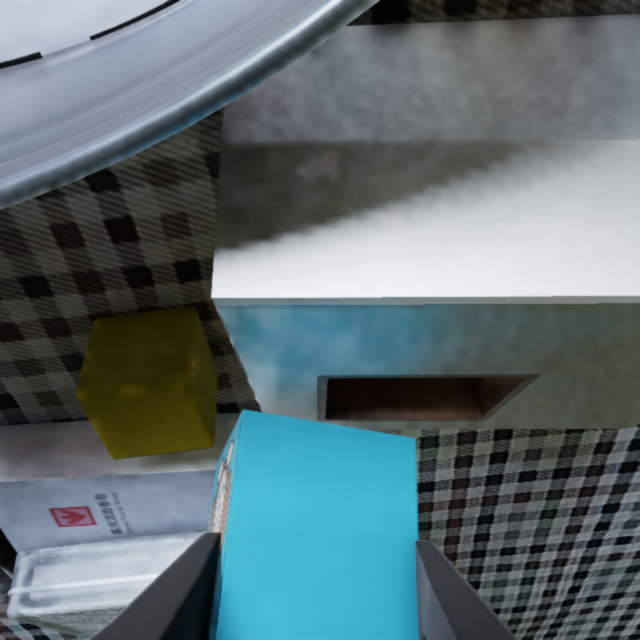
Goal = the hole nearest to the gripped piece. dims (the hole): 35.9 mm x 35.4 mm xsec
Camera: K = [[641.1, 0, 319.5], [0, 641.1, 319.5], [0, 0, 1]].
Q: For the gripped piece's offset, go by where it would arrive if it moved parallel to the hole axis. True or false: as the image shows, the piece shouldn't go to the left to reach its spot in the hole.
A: True
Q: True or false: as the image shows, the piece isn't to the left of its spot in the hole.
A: False
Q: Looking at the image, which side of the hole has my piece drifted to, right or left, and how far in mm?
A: Left, 21 mm
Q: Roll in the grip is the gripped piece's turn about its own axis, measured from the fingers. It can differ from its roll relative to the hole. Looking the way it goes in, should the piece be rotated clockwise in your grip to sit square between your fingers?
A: No
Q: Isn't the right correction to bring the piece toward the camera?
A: No
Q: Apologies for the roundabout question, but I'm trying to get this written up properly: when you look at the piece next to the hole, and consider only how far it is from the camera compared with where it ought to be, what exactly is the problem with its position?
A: It's too close to the camera
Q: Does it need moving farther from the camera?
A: Yes.
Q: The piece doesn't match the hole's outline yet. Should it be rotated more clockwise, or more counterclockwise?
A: It should be rotated more counterclockwise.
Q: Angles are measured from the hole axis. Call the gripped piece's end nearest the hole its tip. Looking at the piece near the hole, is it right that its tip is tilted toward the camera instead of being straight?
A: No
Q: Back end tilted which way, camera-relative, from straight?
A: Toward the camera.
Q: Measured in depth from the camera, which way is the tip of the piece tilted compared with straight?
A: Away from the camera
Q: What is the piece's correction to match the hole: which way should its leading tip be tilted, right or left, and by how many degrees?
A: Left, 3 degrees
